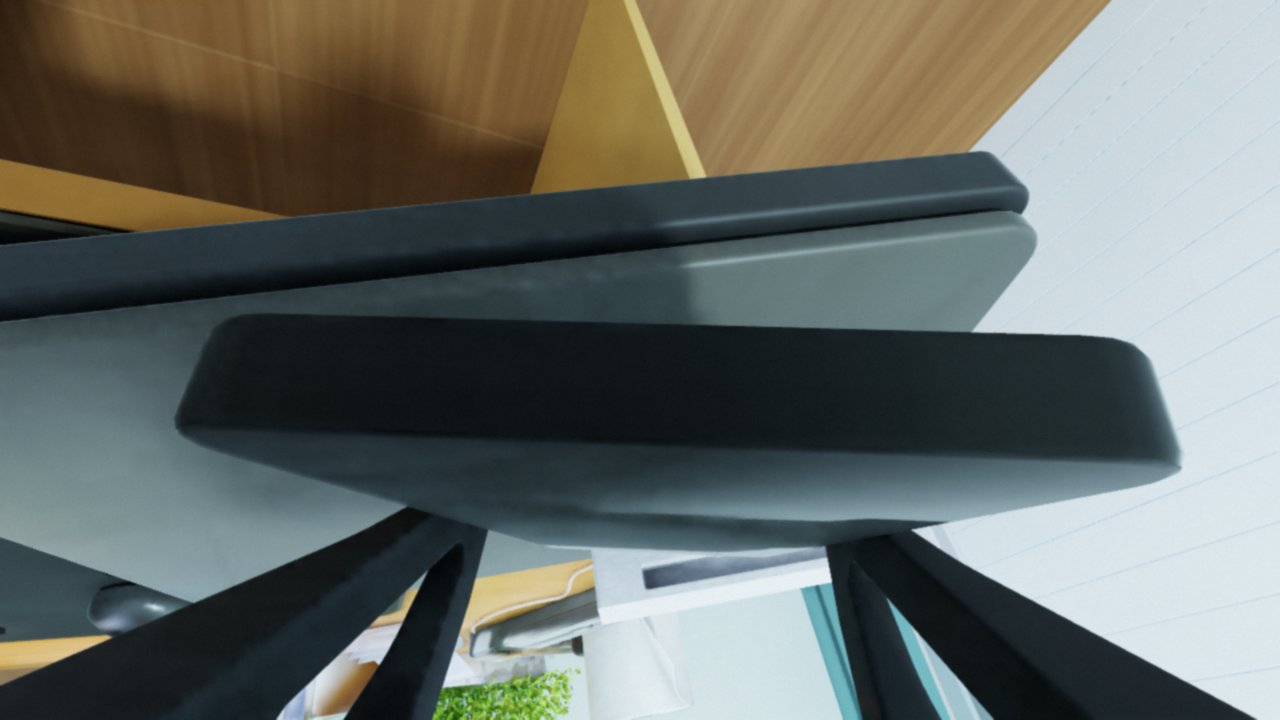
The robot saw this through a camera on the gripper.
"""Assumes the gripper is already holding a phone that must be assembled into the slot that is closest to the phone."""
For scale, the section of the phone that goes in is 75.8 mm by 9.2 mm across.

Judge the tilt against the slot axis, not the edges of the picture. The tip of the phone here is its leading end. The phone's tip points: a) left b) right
a
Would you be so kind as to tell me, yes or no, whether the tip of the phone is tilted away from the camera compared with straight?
Yes
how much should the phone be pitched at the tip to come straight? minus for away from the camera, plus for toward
+14°
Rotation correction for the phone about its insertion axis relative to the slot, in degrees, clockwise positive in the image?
-12
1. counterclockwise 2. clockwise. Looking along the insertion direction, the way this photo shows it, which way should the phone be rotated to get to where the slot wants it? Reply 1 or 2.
1
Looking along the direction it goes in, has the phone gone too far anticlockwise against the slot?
No
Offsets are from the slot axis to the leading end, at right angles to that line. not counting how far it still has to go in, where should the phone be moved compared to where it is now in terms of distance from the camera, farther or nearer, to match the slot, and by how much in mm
farther, 11.4 mm
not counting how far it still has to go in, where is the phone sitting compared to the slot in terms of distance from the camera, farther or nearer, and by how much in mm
nearer, 11.4 mm
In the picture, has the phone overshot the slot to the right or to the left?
It has overshot to the left.
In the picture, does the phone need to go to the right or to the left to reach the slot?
It needs to go to the right.
